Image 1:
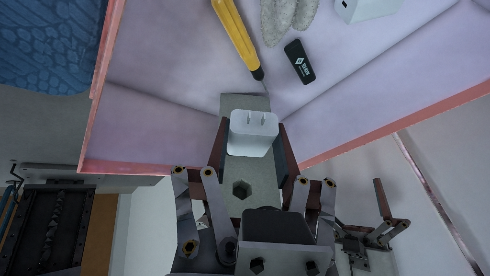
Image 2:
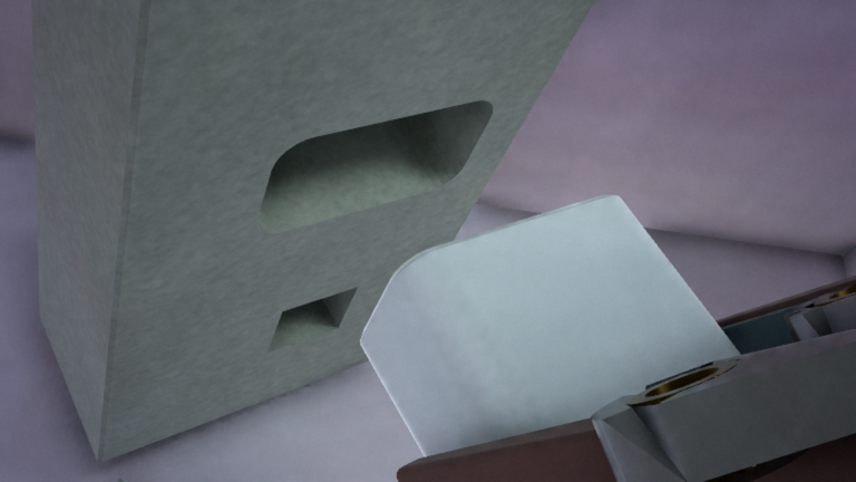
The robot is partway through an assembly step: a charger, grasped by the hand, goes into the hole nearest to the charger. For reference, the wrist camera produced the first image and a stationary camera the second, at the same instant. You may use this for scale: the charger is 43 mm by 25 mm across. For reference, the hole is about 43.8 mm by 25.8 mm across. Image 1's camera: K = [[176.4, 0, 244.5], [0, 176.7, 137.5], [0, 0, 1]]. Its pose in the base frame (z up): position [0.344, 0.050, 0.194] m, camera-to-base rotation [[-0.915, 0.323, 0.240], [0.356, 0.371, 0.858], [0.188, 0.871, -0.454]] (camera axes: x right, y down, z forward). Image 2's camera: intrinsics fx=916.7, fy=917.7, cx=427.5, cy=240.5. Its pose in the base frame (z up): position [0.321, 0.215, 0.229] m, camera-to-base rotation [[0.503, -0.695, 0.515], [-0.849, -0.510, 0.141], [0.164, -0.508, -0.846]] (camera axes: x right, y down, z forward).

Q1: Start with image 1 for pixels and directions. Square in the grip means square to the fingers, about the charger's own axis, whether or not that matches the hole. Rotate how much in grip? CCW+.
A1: -2°
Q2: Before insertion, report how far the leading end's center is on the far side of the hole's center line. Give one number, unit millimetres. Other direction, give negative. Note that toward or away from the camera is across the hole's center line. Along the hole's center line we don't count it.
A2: -12.7
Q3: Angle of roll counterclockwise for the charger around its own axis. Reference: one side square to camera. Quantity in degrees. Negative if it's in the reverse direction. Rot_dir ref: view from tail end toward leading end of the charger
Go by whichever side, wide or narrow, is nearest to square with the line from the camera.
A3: 17
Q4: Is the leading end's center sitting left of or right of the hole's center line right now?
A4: Right
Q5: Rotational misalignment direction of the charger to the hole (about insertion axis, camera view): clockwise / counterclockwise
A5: clockwise
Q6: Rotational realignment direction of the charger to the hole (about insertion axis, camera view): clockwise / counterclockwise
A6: counterclockwise
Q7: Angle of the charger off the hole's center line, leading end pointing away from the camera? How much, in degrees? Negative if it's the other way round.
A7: 1
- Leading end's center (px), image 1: (246, 146)
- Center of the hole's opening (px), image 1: (241, 147)
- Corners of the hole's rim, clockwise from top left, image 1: (225, 137), (257, 139), (258, 157), (224, 155)
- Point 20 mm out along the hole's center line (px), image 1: (243, 140)
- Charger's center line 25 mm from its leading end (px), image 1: (250, 135)
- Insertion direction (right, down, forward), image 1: [-0.15, 0.48, 0.86]
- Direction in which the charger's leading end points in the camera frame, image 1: [-0.14, 0.46, 0.88]
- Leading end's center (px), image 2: (491, 265)
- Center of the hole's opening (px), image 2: (378, 167)
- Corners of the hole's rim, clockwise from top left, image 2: (278, 145), (503, 95), (454, 184), (251, 240)
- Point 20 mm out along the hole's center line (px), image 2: (434, 258)
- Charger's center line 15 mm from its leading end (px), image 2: (545, 347)
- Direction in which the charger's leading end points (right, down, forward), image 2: [-0.50, -0.77, 0.39]
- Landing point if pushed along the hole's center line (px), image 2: (395, 116)
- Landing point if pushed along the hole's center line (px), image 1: (242, 156)
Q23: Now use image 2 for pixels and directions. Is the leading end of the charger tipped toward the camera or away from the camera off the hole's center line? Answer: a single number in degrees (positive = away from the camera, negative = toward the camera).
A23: 1
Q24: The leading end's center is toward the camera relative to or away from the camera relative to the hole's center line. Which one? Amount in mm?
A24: 11.7 mm toward
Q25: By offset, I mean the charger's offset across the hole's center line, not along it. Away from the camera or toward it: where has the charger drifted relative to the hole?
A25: Toward it
